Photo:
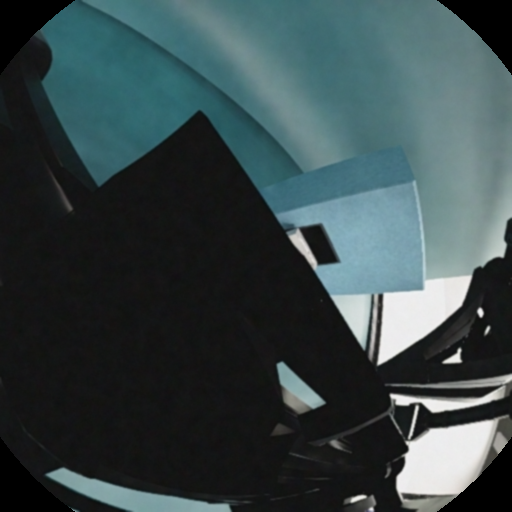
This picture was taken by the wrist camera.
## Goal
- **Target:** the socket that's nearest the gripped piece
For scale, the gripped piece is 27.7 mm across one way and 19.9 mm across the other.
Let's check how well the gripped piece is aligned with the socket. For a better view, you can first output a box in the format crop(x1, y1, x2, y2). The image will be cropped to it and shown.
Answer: crop(220, 180, 400, 360)
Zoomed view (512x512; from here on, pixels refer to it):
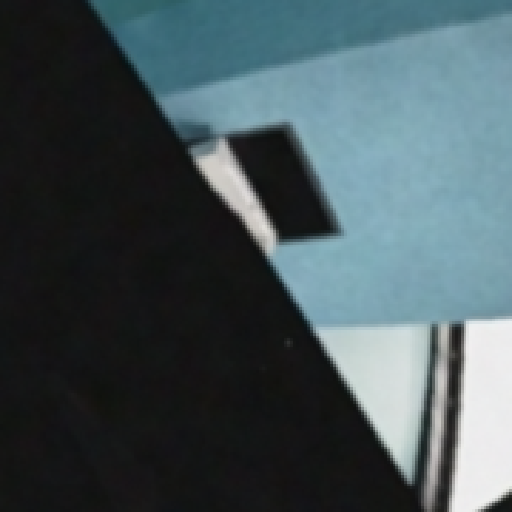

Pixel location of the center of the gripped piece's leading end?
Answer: (172, 214)

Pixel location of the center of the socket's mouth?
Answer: (223, 197)

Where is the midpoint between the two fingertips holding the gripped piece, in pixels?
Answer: (31, 297)

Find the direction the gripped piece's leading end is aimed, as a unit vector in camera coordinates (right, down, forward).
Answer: [0.33, -0.57, 0.75]

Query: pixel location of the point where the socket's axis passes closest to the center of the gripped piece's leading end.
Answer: (212, 226)

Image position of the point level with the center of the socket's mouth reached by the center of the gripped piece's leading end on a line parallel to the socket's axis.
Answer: (184, 185)

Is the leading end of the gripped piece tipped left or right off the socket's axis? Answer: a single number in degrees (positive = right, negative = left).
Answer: -1.4

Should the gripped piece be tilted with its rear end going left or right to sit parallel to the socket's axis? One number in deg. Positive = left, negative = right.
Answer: 1.4

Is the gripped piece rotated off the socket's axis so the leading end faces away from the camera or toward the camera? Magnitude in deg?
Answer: 14.9° away

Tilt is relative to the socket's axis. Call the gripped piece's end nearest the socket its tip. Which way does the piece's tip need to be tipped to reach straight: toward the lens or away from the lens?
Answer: Toward the lens, by 14.9°.

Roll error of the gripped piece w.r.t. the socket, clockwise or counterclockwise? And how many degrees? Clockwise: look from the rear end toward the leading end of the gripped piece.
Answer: 3.7° counterclockwise

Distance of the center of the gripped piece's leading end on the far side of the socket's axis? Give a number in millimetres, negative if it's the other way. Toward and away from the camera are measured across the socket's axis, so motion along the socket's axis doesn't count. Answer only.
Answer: 1

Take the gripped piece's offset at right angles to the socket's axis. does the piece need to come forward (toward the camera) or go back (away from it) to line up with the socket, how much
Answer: forward, 1 mm
